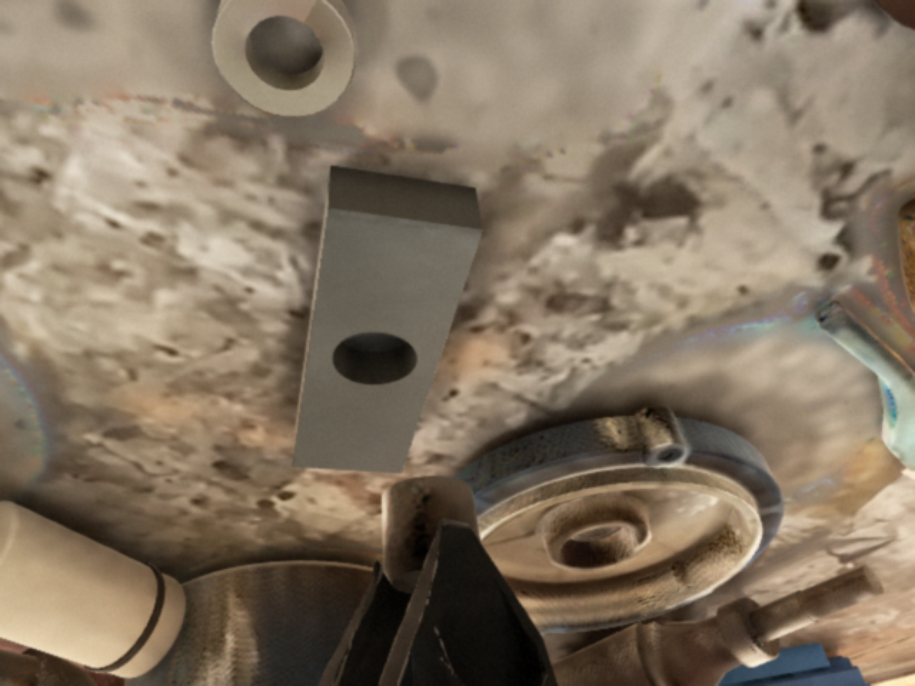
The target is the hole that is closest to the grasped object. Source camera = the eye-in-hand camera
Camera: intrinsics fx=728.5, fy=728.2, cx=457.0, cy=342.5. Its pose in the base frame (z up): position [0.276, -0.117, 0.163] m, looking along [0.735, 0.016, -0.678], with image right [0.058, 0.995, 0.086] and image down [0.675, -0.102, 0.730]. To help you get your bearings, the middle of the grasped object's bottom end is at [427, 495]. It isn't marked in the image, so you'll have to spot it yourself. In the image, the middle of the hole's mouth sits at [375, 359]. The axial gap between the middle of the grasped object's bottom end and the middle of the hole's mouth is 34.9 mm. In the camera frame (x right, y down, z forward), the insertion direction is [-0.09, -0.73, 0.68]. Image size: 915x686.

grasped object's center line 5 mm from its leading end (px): [429, 521]
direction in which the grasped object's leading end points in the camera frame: [-0.09, -0.80, 0.60]
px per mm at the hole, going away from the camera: 3.0
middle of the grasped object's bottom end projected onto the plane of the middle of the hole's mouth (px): [418, 357]

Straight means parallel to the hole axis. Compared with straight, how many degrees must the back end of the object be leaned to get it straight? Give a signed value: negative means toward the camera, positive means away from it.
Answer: -6°

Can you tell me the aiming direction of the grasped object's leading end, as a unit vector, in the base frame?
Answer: [-0.11, 0.01, -0.99]

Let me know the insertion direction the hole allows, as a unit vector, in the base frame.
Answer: [0.00, 0.00, -1.00]

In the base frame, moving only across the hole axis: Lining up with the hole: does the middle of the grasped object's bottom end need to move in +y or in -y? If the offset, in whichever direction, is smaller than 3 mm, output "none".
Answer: -y
